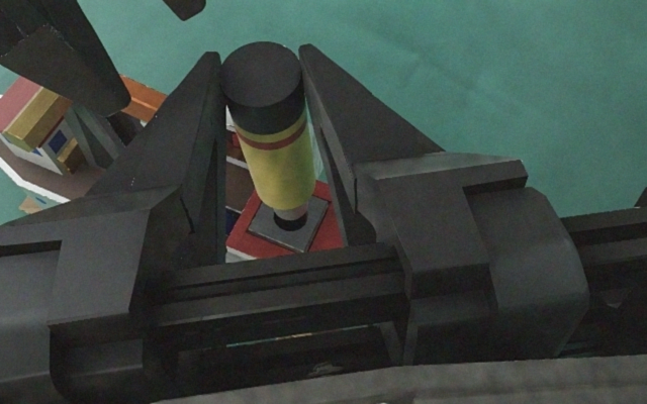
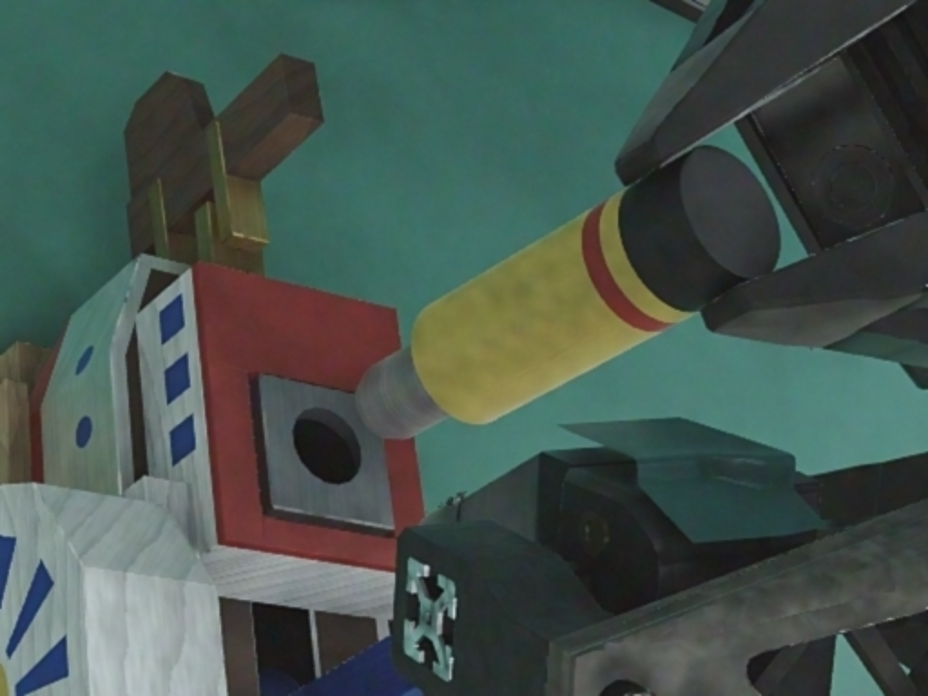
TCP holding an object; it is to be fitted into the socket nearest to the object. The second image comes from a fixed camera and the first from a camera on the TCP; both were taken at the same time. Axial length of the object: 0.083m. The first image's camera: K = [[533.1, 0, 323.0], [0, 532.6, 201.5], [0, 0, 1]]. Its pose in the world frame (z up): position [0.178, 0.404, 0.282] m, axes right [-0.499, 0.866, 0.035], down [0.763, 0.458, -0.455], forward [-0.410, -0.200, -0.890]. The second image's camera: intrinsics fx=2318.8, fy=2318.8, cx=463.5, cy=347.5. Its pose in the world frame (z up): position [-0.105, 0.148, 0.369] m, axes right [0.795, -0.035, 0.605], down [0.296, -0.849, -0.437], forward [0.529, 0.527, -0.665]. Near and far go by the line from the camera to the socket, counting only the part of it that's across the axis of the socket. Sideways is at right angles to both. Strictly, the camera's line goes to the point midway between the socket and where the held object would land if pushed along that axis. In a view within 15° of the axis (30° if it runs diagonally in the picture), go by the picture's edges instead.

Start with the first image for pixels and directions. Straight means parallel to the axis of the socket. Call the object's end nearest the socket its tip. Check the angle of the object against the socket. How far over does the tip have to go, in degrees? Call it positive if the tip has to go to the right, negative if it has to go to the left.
-5°
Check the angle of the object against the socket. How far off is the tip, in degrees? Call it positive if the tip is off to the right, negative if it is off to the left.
+5°
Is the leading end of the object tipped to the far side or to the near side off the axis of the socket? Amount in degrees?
1° to the far side
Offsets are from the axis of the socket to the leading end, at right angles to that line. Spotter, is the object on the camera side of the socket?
Yes
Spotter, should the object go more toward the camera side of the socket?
No
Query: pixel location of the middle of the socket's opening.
(290, 215)
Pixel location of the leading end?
(291, 207)
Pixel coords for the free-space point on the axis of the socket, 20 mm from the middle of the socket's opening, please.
(289, 193)
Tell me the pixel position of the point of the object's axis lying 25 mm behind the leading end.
(284, 177)
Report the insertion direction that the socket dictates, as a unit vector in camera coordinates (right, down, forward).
[-0.04, 0.46, 0.89]
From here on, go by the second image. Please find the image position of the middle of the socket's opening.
(327, 445)
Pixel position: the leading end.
(381, 407)
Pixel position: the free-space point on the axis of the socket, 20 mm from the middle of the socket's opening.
(393, 397)
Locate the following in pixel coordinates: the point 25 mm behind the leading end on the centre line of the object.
(476, 354)
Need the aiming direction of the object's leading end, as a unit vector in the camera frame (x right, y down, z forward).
[-0.65, 0.37, 0.66]
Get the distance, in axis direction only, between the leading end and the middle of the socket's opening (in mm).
13.6
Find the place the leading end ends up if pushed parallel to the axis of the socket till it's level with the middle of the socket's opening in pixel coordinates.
(336, 439)
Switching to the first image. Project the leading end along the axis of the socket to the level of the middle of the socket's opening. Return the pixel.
(292, 221)
